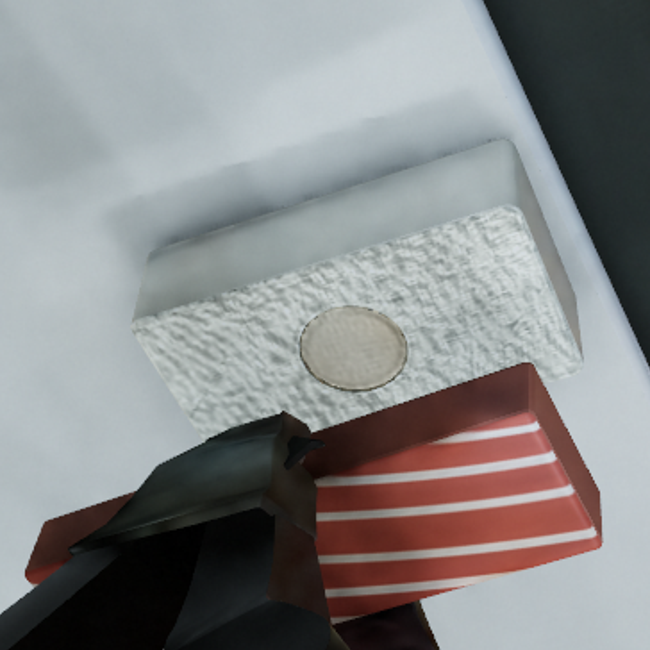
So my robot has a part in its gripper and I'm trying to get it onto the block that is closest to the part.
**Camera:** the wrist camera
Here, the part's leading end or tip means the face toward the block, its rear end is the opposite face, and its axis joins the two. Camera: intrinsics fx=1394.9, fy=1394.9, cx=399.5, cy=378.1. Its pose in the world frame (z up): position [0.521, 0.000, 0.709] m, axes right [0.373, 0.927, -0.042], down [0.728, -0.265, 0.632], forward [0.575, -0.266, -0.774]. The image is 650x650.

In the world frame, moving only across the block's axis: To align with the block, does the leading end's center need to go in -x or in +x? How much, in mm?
13 mm +x
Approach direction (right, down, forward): [0.04, -0.63, 0.77]
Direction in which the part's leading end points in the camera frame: [0.06, -0.62, 0.78]
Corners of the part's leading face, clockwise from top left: [38, 519], [531, 356], [603, 493], [133, 631]
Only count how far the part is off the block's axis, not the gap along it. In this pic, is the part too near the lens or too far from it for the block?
Too near
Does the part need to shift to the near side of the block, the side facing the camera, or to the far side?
far
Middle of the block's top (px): [357, 349]
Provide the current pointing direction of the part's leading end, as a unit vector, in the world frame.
[0.02, 0.01, -1.00]
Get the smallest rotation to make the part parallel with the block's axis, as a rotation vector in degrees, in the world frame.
[-1, 1, 0]
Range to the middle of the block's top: 24.2 cm
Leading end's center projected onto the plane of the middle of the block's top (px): [341, 287]
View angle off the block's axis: 38.3°
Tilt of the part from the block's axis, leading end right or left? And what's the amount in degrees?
1.4° right
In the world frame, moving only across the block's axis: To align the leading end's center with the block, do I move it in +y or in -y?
-y
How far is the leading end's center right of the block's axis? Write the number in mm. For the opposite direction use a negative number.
-4
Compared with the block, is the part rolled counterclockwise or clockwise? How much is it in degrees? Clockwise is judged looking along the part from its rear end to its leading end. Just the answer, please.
3.7° counterclockwise
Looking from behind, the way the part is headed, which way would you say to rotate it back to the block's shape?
Clockwise.
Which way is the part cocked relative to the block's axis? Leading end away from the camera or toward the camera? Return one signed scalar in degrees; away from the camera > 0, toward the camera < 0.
+0.7
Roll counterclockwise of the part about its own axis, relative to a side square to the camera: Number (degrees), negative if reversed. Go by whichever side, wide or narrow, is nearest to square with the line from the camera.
+34.5
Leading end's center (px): [313, 507]
